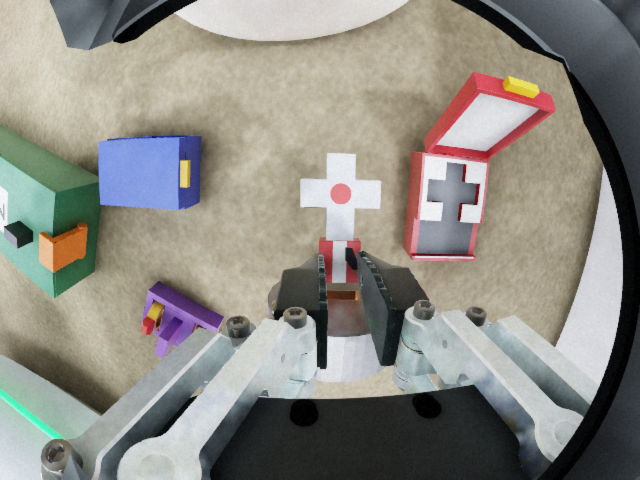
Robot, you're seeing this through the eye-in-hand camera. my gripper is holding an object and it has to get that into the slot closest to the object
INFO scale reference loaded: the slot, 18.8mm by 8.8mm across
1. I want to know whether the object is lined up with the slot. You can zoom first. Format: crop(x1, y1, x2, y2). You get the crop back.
crop(230, 140, 440, 350)
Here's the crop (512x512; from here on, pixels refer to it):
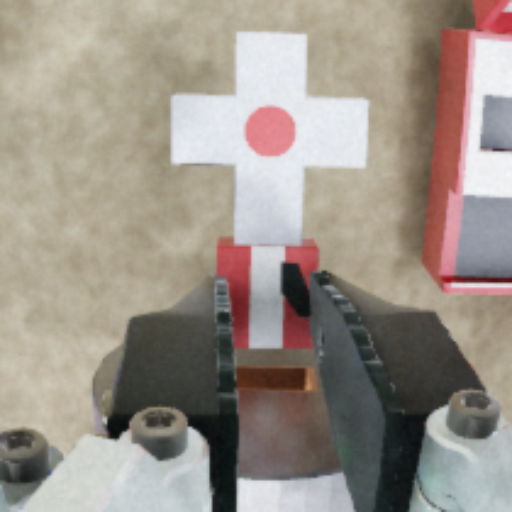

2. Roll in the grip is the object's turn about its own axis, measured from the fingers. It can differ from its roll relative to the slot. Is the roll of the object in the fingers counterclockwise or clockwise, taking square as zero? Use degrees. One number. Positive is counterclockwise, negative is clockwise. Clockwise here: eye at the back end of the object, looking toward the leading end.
-1

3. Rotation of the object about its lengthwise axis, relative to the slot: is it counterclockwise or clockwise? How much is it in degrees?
0°

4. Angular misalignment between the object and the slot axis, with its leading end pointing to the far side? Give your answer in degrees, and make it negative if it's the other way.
-4

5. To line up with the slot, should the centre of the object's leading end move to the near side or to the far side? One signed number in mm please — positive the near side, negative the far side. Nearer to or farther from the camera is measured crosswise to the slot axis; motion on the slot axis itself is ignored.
-0.4
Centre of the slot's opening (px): [260, 377]
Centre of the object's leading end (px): [264, 340]
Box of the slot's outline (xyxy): [211, 365, 311, 389]
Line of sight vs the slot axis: 62°
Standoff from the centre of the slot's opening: 8.1 mm
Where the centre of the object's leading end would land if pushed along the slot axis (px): [262, 378]
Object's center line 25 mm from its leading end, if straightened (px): [271, 211]
